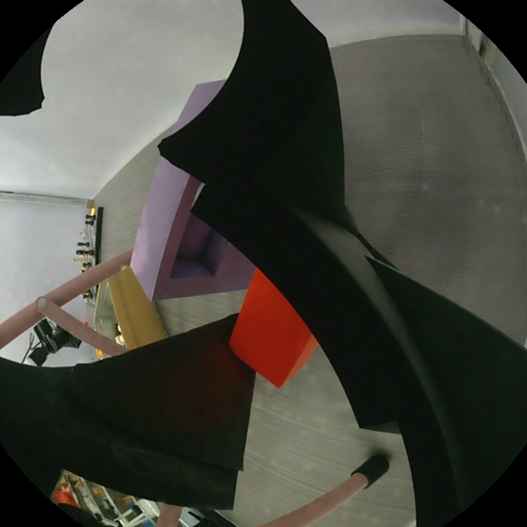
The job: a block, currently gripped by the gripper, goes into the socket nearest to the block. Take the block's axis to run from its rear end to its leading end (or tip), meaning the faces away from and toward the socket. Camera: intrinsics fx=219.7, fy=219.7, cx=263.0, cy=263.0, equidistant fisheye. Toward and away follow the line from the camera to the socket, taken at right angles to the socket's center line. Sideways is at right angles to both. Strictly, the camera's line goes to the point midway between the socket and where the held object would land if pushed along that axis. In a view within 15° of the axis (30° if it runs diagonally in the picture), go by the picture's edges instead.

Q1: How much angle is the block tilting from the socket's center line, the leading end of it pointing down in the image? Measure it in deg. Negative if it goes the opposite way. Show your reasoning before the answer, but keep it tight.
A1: Leading end at (265, 288)
10 mm back along its center line: (286, 301)
If it were straight, that would be at (284, 304)
The difference has a component of 3.1 px up in the image
At about 2.76 px/mm, that's 3.1 / 2.76 = 1.1 mm
Its rear end leans asin(1.1 / 10) = 6° that way, so its leading end points down in the image
Final answer: 6
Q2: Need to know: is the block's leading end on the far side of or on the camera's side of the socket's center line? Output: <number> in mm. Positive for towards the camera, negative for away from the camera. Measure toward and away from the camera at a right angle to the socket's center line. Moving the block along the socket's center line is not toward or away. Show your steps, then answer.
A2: Leading end at (265, 288), socket at (213, 225)
Gap along the axis ≈ 29.9 mm
Pushed straight in, it lands at (219, 250)
Its miss has a component of 20.5 px away from the camera
Scale that way ≈ 1.59 px/mm
Offset = 20.5 / 1.59 = 12.9 mm
Final answer: -12.9
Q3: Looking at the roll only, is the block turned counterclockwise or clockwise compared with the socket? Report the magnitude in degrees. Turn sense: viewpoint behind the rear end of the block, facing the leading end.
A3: 1 degree counterclockwise
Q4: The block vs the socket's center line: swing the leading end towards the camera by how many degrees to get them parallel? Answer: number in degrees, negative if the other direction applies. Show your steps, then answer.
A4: If it were straight, the block would be seen about 64° from end-on
It's seen about 64° from end-on
Its rear end leans 64 - 64 = 0°
Final answer: 0
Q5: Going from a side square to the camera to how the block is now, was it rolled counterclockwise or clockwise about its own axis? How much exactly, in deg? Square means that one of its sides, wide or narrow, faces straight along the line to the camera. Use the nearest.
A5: 24 degrees counterclockwise
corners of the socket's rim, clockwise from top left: (213, 156), (257, 177), (214, 276), (169, 278)
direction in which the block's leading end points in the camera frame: [-0.76, -0.43, 0.49]
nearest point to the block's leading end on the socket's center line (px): (263, 263)
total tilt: 6 degrees
